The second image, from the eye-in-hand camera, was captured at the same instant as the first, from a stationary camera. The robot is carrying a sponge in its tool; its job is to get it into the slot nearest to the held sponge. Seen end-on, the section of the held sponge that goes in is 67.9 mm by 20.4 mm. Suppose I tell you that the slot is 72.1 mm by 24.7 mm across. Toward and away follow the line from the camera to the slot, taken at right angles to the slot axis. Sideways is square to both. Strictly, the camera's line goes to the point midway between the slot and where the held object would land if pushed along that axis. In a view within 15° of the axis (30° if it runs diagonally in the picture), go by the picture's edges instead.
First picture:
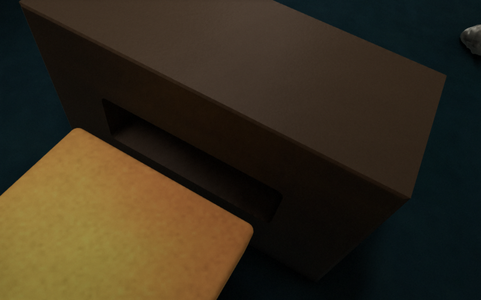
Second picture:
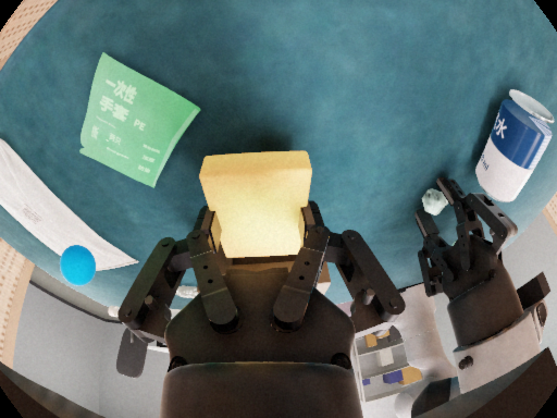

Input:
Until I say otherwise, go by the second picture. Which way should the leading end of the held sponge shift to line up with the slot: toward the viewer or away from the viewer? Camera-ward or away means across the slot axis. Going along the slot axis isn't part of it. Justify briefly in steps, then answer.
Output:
The second picture: leading end at [262, 247], slot at [262, 252]
The first picture: leading end at [163, 186], slot at [187, 162]
Let g be the gap along the axis, d the offset away from the second picture's camera, and s the offset to the right in the second picture
s ≈ 0.4 mm
In the second picture it looks 4.5 mm out along the axis: 0.48 g + 0.88 d = 4.5
In the first picture it looks 11.3 mm out along the axis: 0.9 g + 0.41 d + 0.17 s = 11.3
Solving: g = 13.5 mm, d = -2.3 mm
Final answer: Away

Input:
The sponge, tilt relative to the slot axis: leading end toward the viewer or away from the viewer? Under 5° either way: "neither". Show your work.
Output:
If it were straight, the sponge would be seen about 30° from end-on
It's seen about 30° from end-on
Its rear end leans 30 - 30 = 0°
Final answer: neither
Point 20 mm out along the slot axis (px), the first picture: [154, 205]
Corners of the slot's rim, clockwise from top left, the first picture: [100, 96], [284, 194], [269, 224], [111, 137]
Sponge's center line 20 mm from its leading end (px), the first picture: [125, 235]
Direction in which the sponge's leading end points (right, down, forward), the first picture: [0.47, -0.70, 0.54]
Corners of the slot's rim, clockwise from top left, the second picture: [227, 243], [297, 238], [300, 260], [226, 265]
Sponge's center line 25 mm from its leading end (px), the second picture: [260, 232]
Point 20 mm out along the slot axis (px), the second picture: [261, 241]
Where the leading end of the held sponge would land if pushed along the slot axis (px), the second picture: [263, 254]
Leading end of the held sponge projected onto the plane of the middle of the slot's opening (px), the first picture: [186, 158]
